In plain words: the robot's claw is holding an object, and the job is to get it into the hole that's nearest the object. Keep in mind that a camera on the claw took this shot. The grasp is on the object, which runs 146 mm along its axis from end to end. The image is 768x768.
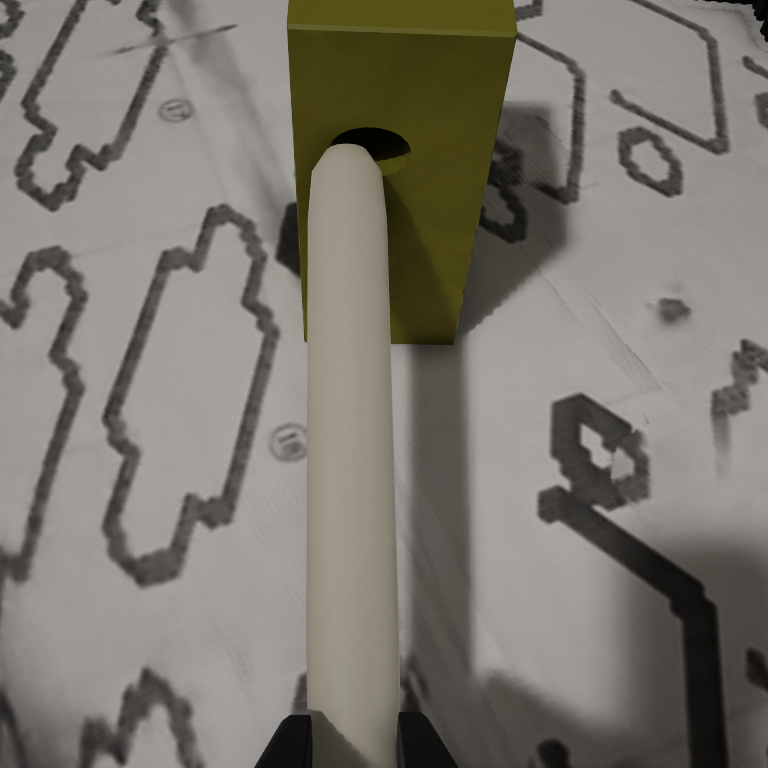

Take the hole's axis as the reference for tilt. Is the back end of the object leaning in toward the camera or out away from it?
away
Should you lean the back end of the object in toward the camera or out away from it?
toward
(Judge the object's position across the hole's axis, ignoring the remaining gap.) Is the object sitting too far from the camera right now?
No
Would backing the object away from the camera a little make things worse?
No
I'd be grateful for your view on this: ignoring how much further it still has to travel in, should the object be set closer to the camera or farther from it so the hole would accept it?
farther
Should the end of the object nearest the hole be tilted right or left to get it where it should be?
right
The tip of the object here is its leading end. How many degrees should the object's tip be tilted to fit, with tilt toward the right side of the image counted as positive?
2°
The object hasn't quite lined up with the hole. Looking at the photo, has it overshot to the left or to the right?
It has overshot to the left.
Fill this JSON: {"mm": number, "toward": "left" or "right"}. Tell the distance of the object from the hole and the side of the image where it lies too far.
{"mm": 4, "toward": "left"}
